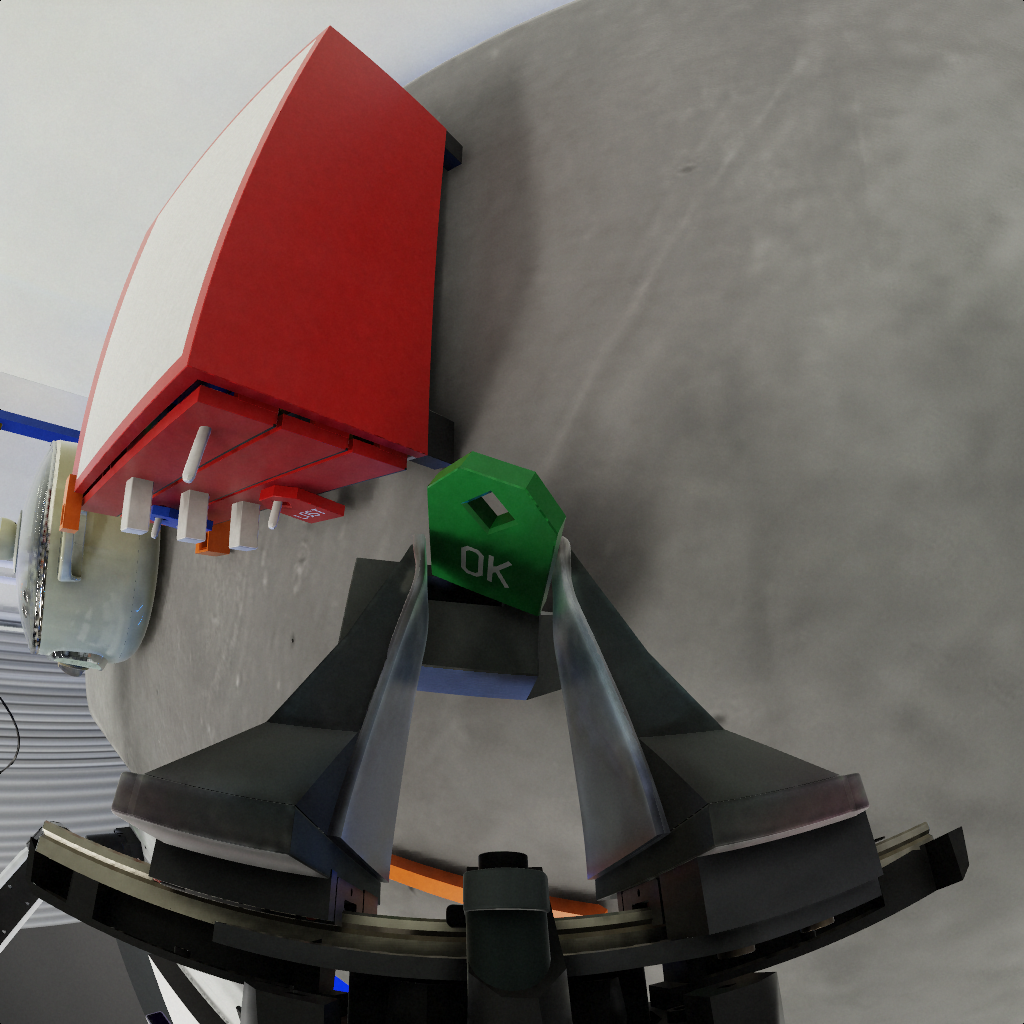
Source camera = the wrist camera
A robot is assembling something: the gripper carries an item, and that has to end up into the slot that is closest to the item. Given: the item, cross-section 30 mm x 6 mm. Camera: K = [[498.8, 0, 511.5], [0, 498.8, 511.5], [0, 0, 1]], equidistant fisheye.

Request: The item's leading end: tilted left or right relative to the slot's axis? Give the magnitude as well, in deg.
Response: left, 0.8 degrees
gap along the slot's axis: 5.3 mm
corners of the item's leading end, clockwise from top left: [441, 559], [546, 599], [538, 617], [431, 574]
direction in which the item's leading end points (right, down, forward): [-0.08, 0.70, 0.71]
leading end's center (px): [488, 587]
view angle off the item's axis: 35.9 degrees

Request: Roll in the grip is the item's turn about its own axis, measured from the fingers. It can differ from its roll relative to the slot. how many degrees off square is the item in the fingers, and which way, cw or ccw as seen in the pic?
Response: 24.1° cw

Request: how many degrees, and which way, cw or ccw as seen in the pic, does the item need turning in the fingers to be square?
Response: 24.1° ccw

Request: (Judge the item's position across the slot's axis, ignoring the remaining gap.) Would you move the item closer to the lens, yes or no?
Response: No

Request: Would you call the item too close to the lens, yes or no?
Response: Yes
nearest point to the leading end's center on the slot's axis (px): [446, 581]
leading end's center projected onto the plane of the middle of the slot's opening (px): [487, 595]
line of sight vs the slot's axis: 24.4 degrees
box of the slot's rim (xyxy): [388, 572, 506, 606]

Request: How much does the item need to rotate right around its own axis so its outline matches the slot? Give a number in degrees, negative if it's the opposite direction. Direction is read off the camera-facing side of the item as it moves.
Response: +20.1

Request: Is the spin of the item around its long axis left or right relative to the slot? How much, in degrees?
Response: left, 20.1 degrees

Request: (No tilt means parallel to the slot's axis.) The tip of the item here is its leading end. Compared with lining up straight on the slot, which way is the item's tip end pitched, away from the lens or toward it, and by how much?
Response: Toward the lens, 11.1°

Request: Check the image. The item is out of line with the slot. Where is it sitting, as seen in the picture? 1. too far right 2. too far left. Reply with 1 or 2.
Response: 1

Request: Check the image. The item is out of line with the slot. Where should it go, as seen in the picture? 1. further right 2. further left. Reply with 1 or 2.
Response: 2
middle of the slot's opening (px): [447, 589]
